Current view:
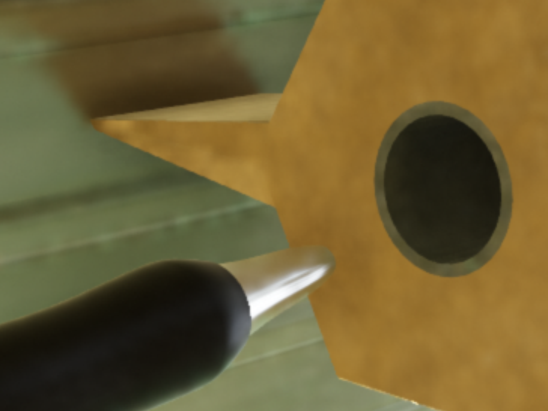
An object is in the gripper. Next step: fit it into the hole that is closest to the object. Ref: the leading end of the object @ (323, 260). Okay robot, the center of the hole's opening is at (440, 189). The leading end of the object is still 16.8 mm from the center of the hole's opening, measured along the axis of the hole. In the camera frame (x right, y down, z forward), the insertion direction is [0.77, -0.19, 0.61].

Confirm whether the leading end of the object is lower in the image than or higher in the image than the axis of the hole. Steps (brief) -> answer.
Leading end at (323, 260), hole at (440, 189)
Gap along the axis ≈ 16.8 mm
Pushed straight in, it lands at (448, 230)
Its miss has a component of 41.4 px toward the bottom of the picture
Scale that way ≈ 10.59 px/mm
Offset = 41.4 / 10.59 = 3.9 mm
So: Lower

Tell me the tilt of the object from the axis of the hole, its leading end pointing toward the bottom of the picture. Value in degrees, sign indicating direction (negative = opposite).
-6

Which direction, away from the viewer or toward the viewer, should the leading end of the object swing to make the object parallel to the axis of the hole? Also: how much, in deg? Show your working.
Leading end at (323, 260)
30 mm back along its center line: (95, 359)
If it were straight, that would be at (54, 326)
The difference has a component of 28.6 px toward the viewer
At about 7.62 px/mm, that's 28.6 / 7.62 = 3.8 mm
Its tail end leans asin(3.8 / 30) = 7° that way, so its leading end points away from the viewer
So: Toward, 7°
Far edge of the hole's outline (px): (386, 203)
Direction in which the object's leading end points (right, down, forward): [0.66, -0.28, 0.70]
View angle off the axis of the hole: 41°
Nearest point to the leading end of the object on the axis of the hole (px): (315, 217)
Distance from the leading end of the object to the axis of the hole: 3.9 mm
